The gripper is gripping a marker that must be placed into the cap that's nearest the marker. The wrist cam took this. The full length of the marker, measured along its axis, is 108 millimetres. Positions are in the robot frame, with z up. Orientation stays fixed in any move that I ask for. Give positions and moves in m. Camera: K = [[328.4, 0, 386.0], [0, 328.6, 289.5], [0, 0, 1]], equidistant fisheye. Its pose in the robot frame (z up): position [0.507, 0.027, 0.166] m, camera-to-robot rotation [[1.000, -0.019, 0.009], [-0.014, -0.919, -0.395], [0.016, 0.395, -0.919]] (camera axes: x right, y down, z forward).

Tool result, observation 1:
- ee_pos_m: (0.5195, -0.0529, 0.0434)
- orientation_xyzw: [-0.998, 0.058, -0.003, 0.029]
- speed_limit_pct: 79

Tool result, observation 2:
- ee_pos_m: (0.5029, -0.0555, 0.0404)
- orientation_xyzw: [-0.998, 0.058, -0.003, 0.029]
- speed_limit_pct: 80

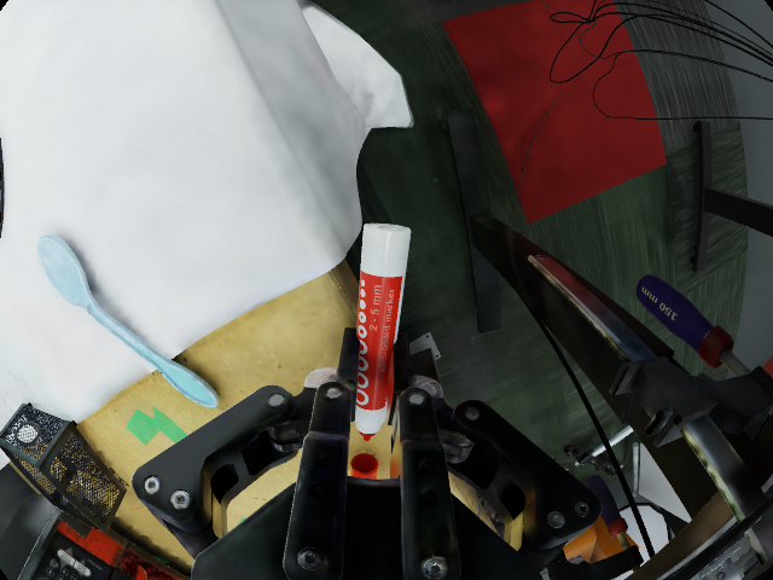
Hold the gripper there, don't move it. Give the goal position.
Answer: (0.5029, -0.0555, 0.0404)
